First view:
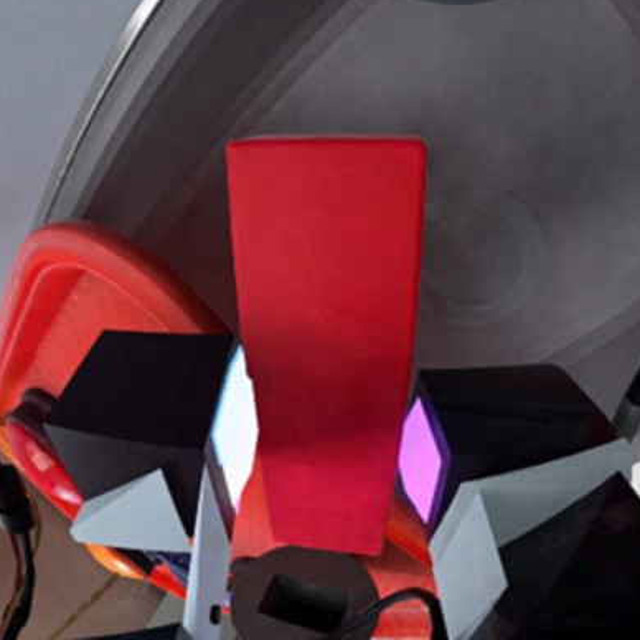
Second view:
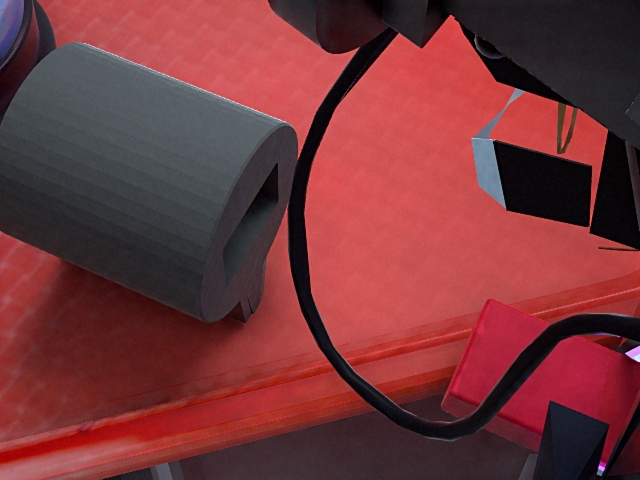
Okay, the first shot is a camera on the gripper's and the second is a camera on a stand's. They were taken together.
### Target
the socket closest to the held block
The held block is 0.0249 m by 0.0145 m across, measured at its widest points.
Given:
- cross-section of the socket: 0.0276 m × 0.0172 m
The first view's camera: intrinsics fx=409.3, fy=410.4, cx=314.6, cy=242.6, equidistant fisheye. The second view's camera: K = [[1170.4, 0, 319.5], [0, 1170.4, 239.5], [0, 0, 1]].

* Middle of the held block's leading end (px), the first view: x=330, y=526
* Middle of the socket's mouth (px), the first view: x=304, y=604
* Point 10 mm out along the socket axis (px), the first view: x=303, y=596
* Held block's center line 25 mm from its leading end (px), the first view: x=331, y=458
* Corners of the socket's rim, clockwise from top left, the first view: x=275, y=571, x=351, y=593, x=336, y=636, x=256, y=611
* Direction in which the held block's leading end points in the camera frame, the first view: [0.02, 0.95, 0.30]
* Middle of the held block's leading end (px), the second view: x=463, y=353
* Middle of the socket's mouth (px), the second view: x=251, y=224
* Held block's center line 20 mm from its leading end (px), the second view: x=545, y=389
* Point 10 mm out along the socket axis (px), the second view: x=290, y=240
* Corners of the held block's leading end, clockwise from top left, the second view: x=488, y=295, x=448, y=393, x=438, y=409, x=477, y=316
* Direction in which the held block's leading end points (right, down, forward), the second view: [-0.91, -0.39, 0.11]
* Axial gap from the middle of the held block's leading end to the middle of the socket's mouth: 57 mm
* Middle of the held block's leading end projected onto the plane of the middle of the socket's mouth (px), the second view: x=241, y=258
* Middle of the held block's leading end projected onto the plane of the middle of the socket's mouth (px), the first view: x=327, y=593
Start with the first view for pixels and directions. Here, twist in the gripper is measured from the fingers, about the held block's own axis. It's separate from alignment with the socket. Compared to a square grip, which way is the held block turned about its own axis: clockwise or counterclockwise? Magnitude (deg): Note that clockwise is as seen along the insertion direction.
11° clockwise
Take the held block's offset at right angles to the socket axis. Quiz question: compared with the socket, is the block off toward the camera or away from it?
Away from it
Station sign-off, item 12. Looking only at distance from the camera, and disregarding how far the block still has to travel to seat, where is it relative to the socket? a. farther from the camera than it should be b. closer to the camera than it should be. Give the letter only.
a
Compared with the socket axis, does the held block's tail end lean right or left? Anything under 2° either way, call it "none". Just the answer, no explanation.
none
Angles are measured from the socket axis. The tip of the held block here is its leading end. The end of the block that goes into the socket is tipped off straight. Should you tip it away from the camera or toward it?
away
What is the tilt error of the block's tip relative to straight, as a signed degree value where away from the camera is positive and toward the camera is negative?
-6°
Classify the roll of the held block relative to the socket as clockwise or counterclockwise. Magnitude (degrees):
8° counterclockwise
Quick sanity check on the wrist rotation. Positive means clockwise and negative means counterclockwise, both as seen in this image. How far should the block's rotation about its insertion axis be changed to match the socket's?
8°
